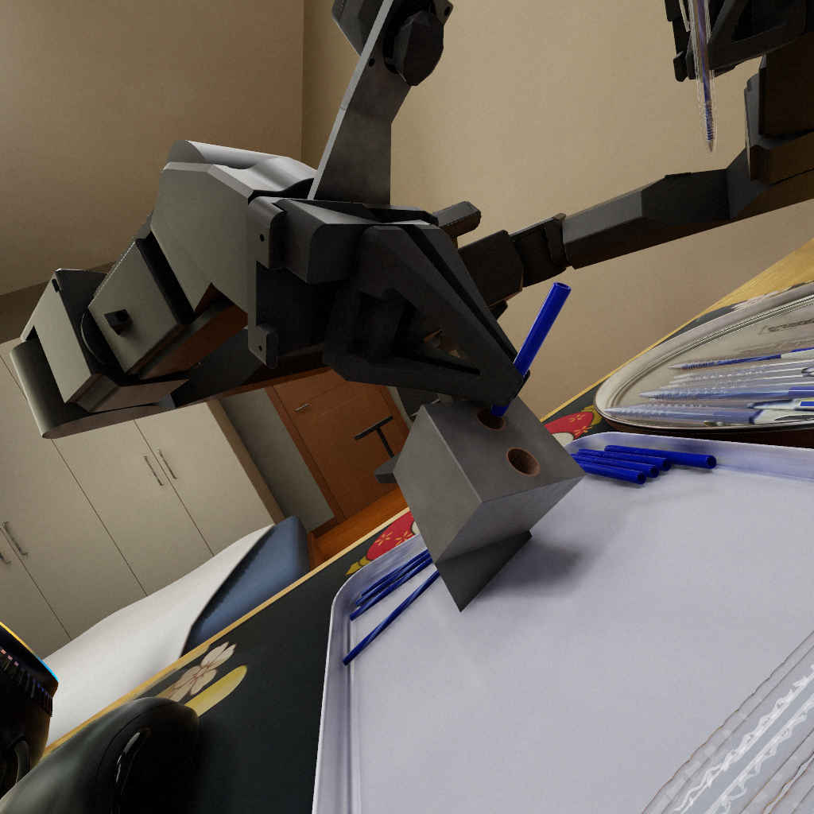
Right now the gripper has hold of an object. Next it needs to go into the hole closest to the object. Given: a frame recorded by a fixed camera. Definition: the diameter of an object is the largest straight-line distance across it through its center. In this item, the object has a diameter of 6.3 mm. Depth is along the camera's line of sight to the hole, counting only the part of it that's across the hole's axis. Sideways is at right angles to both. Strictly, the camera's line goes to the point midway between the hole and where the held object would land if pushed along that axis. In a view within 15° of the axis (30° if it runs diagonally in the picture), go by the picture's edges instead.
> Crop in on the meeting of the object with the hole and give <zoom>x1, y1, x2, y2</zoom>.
<zoom>430, 360, 530, 460</zoom>
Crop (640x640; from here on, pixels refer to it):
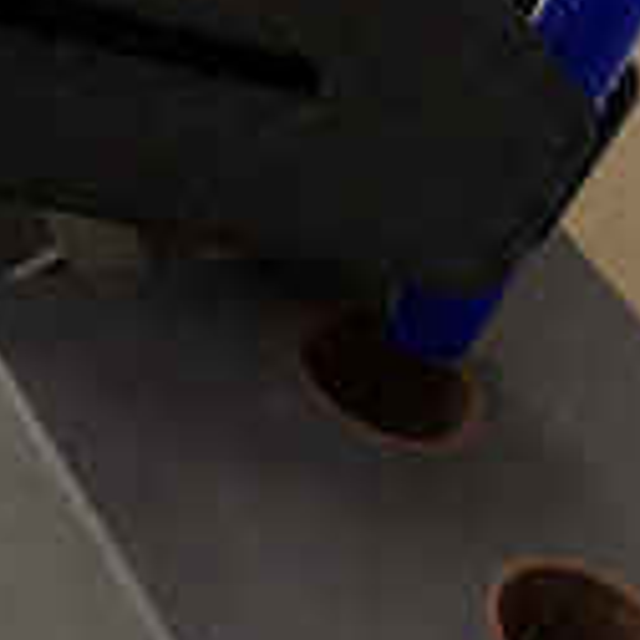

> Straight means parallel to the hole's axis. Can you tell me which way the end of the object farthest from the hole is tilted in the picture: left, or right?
Left

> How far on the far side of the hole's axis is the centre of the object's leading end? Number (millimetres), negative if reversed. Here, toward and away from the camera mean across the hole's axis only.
4.4

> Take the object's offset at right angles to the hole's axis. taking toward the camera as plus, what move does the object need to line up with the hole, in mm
+4.4 mm

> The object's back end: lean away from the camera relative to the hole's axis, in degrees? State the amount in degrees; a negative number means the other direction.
1

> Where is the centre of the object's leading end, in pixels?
[421, 341]

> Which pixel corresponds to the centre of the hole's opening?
[386, 373]

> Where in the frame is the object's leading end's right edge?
[462, 362]

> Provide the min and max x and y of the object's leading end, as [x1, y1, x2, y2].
[379, 312, 463, 371]

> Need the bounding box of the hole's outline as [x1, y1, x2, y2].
[299, 308, 472, 441]

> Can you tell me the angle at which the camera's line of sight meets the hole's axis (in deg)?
55

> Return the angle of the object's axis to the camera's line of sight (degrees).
57

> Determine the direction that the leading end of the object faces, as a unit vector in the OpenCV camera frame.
[-0.23, 0.76, 0.61]

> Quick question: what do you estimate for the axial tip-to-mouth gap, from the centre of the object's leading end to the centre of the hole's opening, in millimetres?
0.6

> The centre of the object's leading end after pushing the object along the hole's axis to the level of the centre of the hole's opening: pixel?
[417, 348]
